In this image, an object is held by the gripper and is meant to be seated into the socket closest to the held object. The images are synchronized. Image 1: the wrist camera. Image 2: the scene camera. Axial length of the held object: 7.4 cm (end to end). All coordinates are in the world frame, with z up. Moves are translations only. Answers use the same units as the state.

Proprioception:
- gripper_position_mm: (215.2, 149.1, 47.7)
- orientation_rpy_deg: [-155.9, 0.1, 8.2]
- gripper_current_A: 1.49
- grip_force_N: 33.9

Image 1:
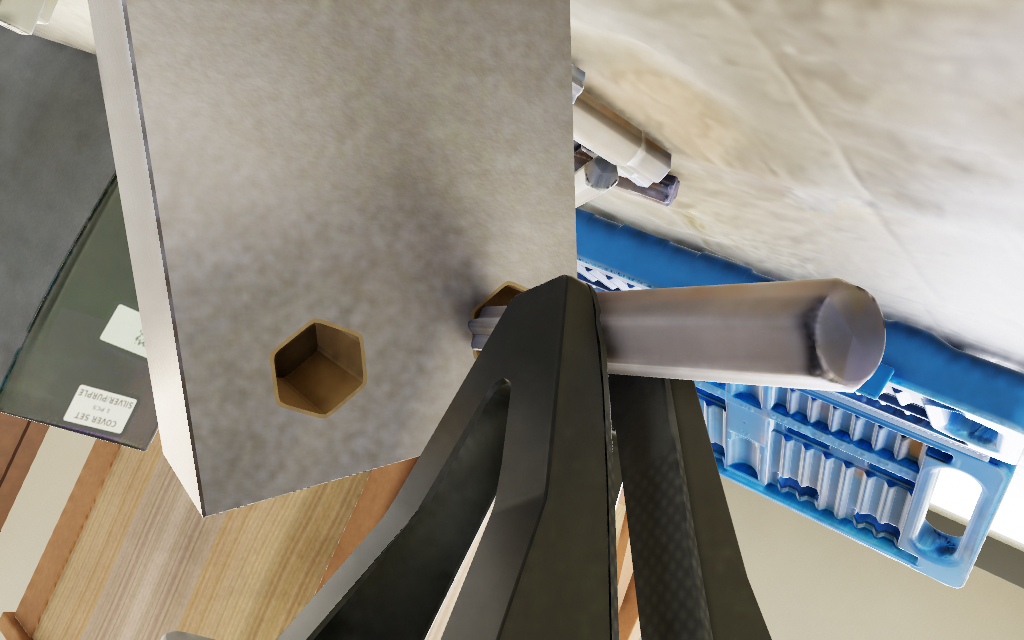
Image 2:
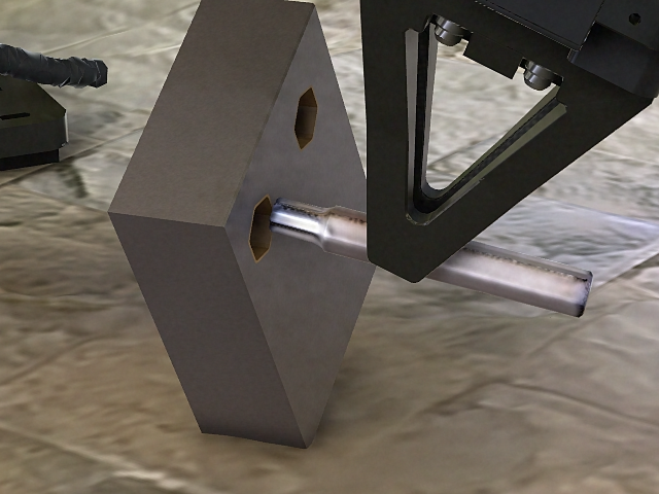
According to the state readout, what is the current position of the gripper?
(215.2, 149.1, 47.7)
